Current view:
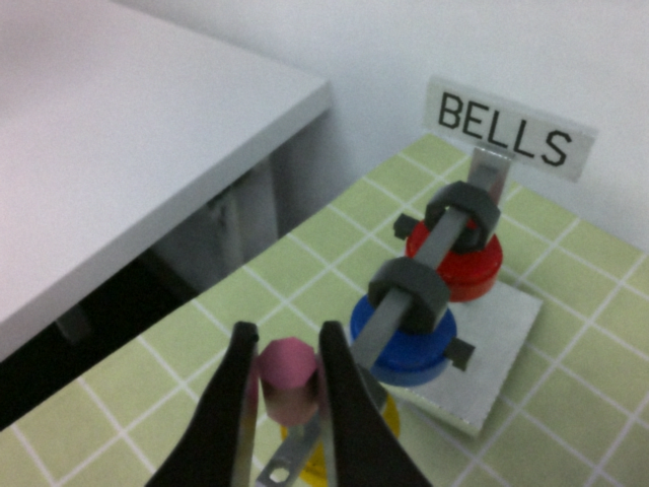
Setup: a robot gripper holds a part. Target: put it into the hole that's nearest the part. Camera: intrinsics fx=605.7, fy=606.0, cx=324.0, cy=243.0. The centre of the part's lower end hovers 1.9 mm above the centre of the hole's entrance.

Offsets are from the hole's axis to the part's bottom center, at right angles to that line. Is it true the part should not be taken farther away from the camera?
Yes

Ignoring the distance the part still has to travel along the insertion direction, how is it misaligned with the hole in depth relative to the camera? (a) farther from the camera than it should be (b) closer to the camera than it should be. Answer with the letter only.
a

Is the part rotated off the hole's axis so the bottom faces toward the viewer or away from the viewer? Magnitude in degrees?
0°
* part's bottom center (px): x=296, y=439
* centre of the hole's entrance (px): x=278, y=470
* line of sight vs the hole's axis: 21°
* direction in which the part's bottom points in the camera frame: [0.01, 0.66, 0.75]
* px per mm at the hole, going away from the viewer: 3.2
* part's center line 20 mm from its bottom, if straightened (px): x=293, y=411
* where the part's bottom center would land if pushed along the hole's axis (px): x=296, y=442
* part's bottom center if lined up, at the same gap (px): x=278, y=468
